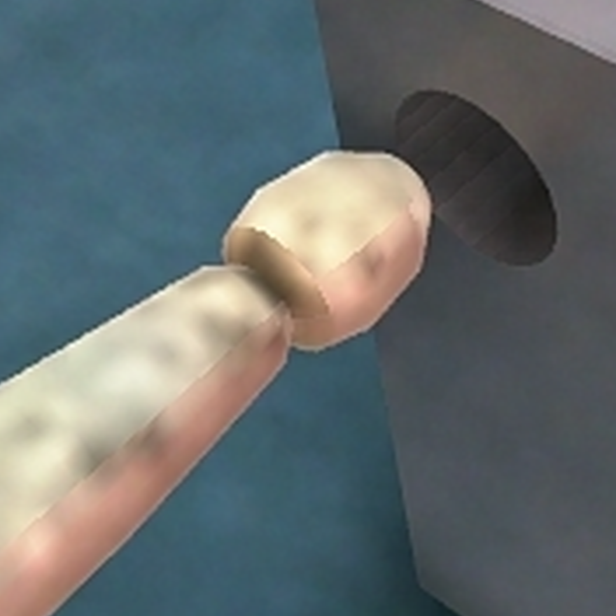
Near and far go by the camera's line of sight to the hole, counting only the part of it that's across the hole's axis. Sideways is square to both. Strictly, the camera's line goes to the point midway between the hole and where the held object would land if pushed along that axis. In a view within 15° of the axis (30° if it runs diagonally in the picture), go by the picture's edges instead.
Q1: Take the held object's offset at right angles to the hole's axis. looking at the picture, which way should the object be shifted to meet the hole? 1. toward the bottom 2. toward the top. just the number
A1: 1

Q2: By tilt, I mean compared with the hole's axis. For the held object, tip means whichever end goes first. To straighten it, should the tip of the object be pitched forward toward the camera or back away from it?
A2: The tip should be pitched forward toward the camera.

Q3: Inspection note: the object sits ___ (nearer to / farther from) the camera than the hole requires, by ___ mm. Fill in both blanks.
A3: Farther from, 5.1 mm

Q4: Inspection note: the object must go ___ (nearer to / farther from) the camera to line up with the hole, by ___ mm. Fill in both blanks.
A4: Nearer to, 5.1 mm

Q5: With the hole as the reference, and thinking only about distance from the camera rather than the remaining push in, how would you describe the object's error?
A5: Further from the camera than the target
